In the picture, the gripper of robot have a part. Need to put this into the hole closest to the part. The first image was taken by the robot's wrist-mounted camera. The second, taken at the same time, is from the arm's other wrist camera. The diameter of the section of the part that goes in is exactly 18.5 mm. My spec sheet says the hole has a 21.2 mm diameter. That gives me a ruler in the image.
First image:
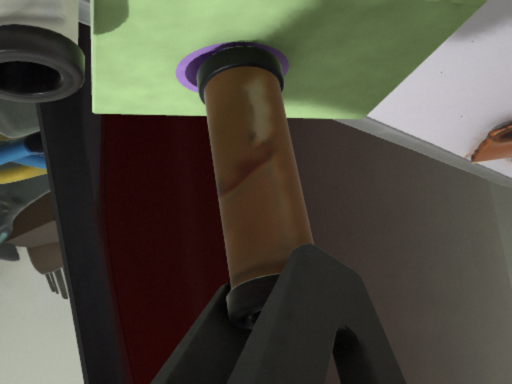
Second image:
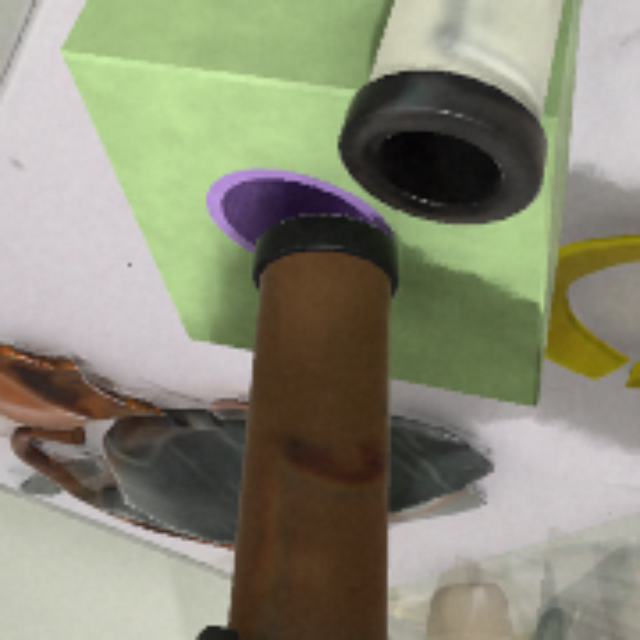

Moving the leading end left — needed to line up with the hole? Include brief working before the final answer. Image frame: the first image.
Leading end at (239, 73), hole at (232, 71)
Gap along the axis ≈ 2.9 mm
Pushed straight in, it lands at (238, 61)
Its miss has a component of 6.5 px right
Scale that way ≈ 4.52 px/mm
Offset = 6.5 / 4.52 = 1.4 mm
Final answer: Yes
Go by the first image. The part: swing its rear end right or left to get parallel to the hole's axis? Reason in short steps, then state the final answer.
Leading end at (239, 73)
30 mm back along its center line: (256, 196)
If it were straight, that would be at (251, 207)
The difference has a component of 5.0 px right
At about 5.05 px/mm, that's 5.0 / 5.05 = 1.0 mm
Its rear end leans asin(1.0 / 30) = 2° that way, so its leading end points left
Final answer: Left
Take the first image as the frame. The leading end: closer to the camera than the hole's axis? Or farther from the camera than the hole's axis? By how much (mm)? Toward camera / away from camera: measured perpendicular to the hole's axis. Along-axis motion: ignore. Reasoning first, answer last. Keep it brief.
The first image: leading end at (239, 73), hole at (232, 71)
The second image: leading end at (327, 251), hole at (299, 225)
Let g be the gap along the axis, d the offset away from the first image's camera, and s the offset to the right in the first image
s ≈ 1.4 mm
In the first image it looks 0.6 mm out along the axis: 0.89 g + 0.46 d = 0.6
In the second image it looks 4.4 mm across the axis (right is positive): -0.85 d + 0.52 s = 4.4
Solving: g = 2.9 mm, d = -4.3 mm
Final answer: Closer, 4.3 mm
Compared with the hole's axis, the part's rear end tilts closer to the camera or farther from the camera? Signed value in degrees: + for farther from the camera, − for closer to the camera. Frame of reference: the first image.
-11
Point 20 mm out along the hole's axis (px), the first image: (240, 155)
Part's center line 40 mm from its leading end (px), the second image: (308, 591)
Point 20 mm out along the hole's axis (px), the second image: (255, 369)
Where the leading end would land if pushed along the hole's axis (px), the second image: (332, 231)
